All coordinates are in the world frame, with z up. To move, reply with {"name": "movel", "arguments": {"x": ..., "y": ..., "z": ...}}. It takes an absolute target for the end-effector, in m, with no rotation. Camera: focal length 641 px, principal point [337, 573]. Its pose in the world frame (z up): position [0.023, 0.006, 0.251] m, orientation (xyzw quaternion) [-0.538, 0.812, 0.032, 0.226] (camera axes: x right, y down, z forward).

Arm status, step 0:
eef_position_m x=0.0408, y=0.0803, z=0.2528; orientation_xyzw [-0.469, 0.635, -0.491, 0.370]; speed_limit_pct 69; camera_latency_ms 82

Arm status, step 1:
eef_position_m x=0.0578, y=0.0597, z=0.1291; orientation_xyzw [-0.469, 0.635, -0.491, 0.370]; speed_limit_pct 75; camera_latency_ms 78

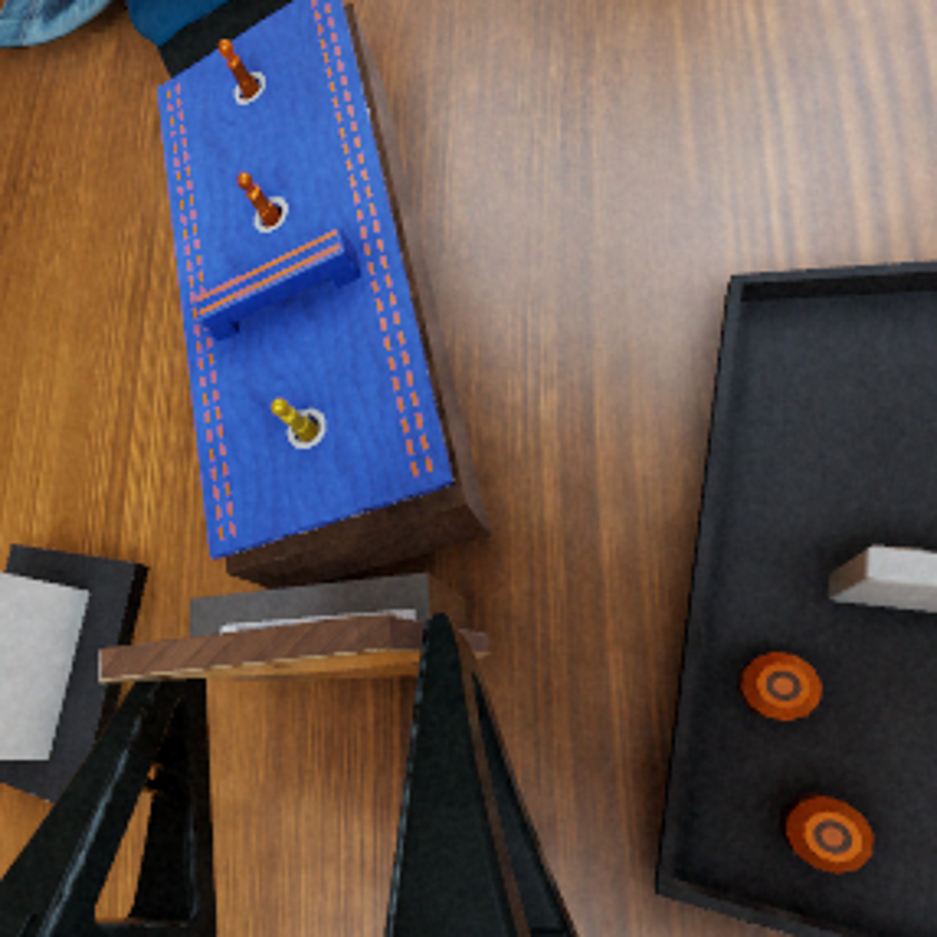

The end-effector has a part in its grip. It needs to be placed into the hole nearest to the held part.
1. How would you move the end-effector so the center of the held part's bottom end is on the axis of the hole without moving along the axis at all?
{"name": "movel", "arguments": {"x": 0.0771, "y": 0.0857, "z": 0.1291}}
